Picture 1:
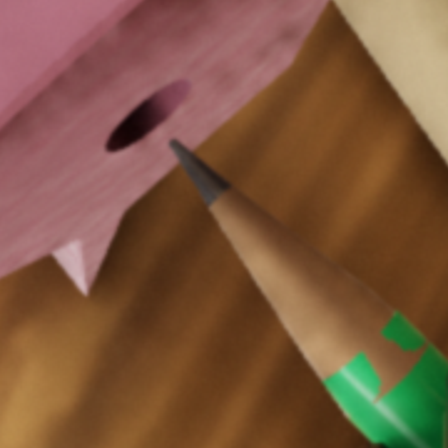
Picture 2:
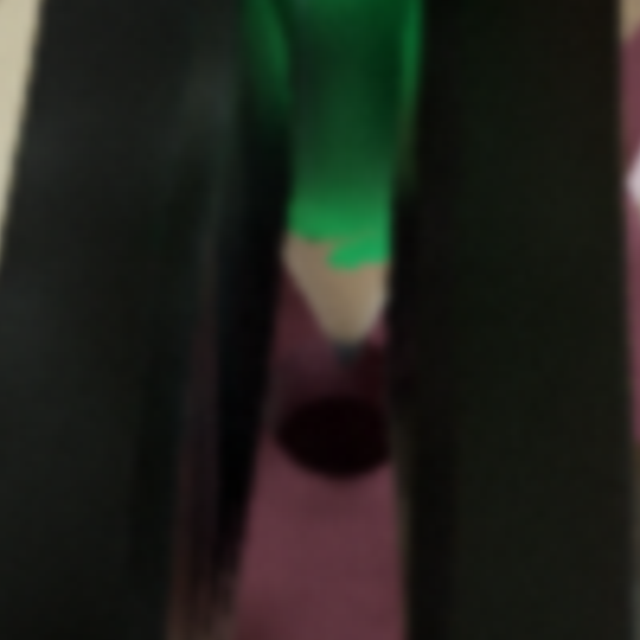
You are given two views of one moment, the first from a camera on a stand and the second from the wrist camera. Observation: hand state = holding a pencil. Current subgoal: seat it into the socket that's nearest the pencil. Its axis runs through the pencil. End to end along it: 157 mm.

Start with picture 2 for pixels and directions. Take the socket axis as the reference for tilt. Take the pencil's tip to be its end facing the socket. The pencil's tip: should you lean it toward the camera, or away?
away

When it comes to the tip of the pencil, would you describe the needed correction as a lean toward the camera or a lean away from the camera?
Away

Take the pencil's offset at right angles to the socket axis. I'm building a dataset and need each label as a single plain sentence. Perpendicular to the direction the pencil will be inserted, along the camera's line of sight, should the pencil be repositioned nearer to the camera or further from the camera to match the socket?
It should be repositioned nearer to the camera.

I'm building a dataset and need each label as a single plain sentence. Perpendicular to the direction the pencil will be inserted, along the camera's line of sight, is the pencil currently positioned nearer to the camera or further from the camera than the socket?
It is positioned further from the camera.

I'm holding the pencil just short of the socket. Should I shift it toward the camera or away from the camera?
I should shift it toward the camera.
